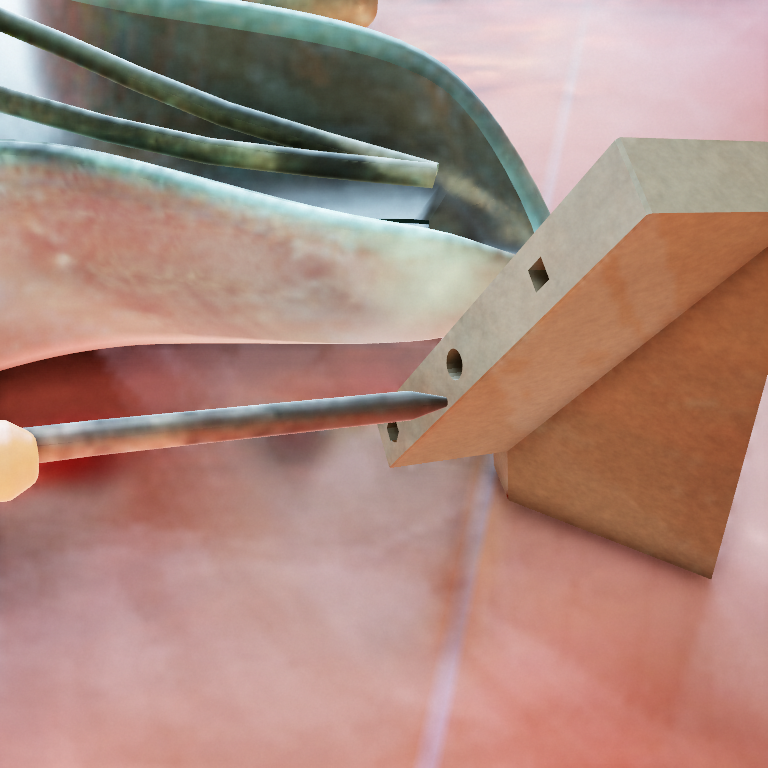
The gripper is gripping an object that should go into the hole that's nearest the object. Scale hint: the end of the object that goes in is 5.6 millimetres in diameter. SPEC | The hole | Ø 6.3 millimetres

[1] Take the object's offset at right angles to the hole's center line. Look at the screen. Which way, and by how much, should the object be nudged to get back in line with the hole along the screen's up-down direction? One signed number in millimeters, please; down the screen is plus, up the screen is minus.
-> -7 mm
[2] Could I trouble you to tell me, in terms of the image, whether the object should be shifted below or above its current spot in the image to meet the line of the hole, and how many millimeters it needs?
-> Above, 7 mm
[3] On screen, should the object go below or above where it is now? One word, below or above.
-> above
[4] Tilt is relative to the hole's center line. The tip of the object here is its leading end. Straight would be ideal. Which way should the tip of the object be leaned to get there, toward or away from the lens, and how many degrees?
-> Toward the lens, 3°
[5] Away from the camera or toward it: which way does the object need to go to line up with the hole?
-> away
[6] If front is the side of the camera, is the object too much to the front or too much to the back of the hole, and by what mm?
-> Too much to the front, 3 mm.
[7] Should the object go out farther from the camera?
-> Yes
